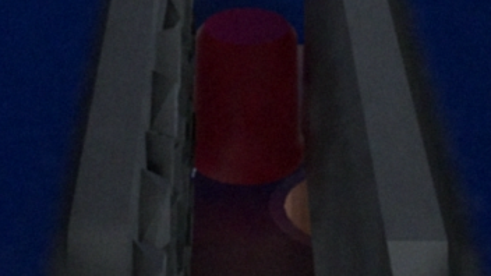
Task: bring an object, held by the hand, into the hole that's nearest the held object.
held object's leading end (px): (245, 153)
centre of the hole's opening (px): (366, 206)
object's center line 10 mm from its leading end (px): (246, 26)
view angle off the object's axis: 59°
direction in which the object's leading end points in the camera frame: [0.01, 0.90, 0.43]
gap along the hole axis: 4.3 mm
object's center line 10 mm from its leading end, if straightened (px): (245, 22)
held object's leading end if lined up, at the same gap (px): (367, 152)
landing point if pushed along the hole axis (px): (246, 207)
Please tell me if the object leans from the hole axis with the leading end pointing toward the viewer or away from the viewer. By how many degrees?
4° away
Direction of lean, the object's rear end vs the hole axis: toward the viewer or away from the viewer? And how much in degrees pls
4° toward
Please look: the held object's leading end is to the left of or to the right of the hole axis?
left
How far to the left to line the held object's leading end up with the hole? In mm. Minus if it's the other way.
-8.6
